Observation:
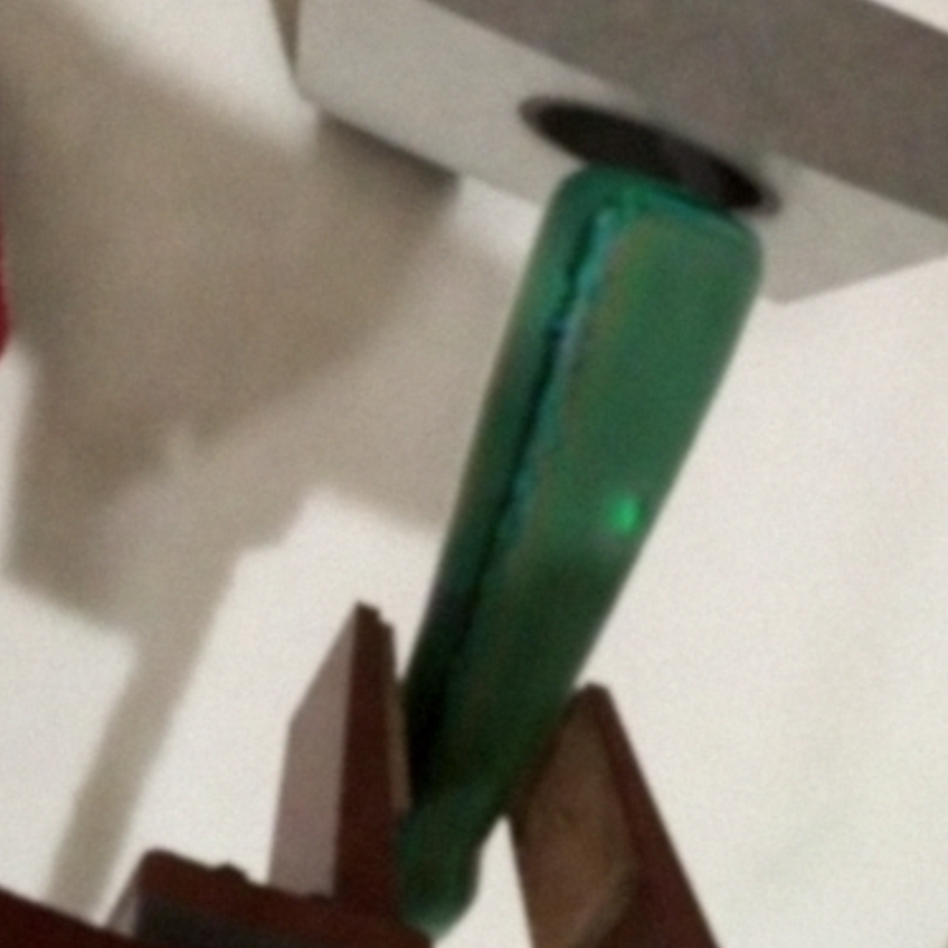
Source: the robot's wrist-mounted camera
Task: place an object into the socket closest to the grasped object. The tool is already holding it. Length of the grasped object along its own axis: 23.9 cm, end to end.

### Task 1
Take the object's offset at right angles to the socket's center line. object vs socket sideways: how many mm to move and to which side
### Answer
4.7 mm, left
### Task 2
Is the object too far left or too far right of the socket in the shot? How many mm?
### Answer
Right, 4.7 mm
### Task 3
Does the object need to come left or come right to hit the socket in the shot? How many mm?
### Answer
Left, 4.7 mm
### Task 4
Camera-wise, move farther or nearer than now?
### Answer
Farther
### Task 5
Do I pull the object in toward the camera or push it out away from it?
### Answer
Push it out away from the camera, 8.0 mm.
